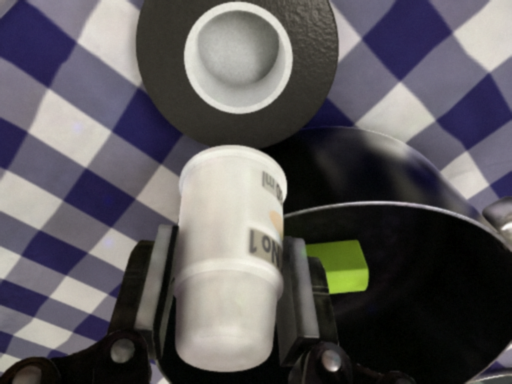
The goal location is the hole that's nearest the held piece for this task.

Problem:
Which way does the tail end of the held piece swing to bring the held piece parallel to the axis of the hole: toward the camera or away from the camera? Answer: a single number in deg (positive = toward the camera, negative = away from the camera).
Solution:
+11

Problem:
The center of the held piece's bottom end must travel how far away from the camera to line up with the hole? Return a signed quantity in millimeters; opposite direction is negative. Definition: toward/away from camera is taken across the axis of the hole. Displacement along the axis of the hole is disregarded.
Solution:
-33.7

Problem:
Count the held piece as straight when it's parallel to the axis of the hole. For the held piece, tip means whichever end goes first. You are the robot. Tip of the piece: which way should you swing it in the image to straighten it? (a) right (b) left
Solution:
b

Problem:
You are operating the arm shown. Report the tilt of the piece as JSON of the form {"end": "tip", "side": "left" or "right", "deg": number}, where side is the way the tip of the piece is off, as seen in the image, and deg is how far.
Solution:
{"end": "tip", "side": "right", "deg": 2}

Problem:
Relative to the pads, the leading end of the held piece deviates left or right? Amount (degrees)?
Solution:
0°
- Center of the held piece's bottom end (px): (233, 186)
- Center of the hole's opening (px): (238, 62)
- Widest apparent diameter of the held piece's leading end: 106 px
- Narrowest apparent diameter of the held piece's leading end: 75 px
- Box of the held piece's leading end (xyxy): [180, 143, 286, 220]
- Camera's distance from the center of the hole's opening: 19.9 cm
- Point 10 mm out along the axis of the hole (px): (238, 67)
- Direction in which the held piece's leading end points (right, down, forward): [0.00, -0.71, 0.70]

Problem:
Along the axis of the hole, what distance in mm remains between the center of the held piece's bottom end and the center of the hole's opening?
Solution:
Can't tell exactly from nearly end-on: about 51 to 72 mm. A look from the side would settle it.
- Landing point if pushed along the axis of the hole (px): (234, 122)
